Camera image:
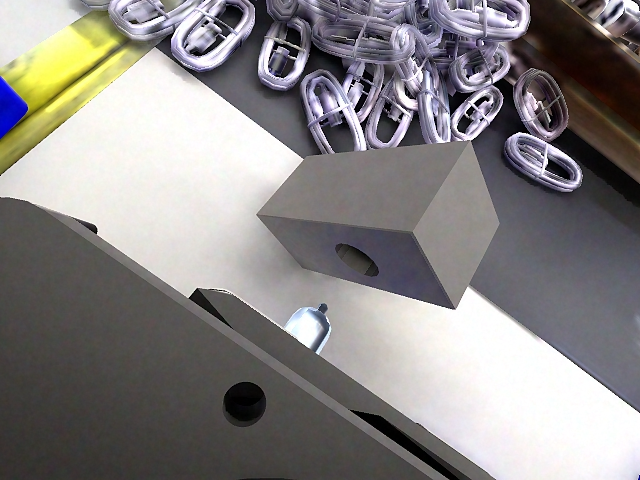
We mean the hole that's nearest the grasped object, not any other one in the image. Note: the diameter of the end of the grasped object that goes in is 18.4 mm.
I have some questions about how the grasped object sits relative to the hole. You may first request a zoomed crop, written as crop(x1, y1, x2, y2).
crop(270, 230, 410, 370)
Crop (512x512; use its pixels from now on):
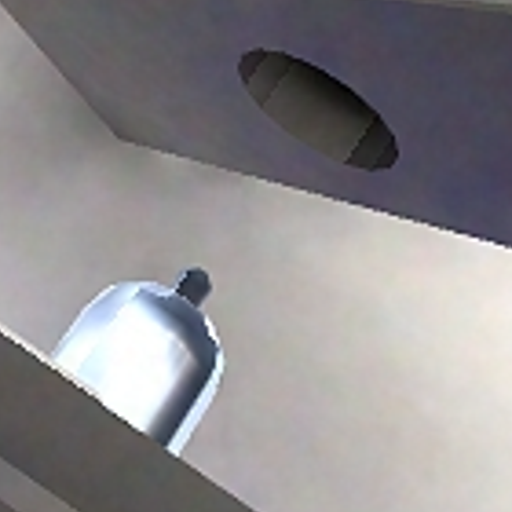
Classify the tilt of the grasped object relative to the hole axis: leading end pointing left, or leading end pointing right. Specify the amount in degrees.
Left, 0.7°
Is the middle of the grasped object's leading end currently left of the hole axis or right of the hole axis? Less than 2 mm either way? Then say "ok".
ok
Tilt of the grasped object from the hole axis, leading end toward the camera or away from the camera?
Away
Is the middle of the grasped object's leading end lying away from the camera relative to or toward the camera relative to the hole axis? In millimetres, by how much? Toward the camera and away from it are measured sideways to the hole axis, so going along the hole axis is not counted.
0 mm
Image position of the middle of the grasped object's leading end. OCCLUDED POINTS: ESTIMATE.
[202, 272]
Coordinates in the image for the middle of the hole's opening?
[316, 111]
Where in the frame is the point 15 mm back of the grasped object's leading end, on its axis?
[135, 372]
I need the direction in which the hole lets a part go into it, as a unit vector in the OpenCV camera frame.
[0.56, -0.74, 0.37]
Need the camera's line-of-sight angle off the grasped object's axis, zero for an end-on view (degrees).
67.8°
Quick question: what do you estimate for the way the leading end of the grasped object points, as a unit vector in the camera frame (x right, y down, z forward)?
[0.52, -0.69, 0.50]
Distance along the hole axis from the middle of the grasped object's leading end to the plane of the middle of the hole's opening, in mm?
26 mm
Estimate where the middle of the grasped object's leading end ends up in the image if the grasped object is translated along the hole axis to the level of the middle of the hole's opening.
[312, 109]
